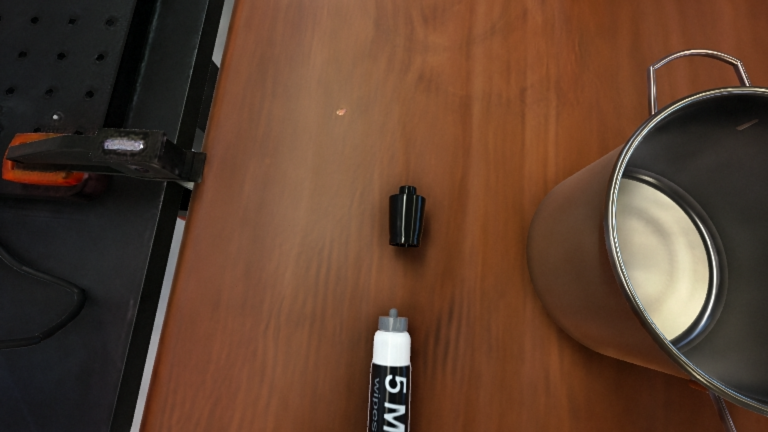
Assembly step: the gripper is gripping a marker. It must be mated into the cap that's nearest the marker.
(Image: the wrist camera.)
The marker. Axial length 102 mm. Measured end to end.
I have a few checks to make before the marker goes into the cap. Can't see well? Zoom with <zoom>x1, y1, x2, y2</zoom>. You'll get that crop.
<zoom>280, 182, 530, 432</zoom>
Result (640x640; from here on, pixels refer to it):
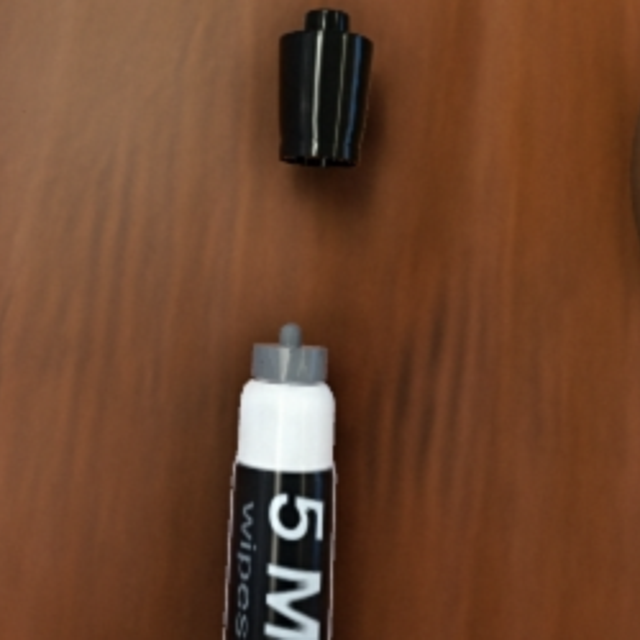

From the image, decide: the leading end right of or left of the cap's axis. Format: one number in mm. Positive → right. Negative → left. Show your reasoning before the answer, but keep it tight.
Leading end at x=291, y=323, cap at x=318, y=162
Gap along the axis ≈ 29.1 mm
Pushed straight in, it lands at x=301, y=161
Its miss has a component of 17.5 px left
Scale that way ≈ 5.4 px/mm
Offset = 17.5 / 5.4 = 3.2 mm
=> -3.2

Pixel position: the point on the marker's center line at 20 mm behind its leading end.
x=285, y=443

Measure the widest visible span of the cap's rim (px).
74

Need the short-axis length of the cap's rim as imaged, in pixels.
9

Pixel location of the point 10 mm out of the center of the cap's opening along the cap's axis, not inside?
x=315, y=216

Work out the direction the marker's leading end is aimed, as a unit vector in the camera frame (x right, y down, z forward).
[0.05, -0.97, 0.24]

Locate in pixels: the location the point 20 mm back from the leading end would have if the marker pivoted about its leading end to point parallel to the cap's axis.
x=283, y=442

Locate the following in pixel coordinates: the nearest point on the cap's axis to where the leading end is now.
x=309, y=324
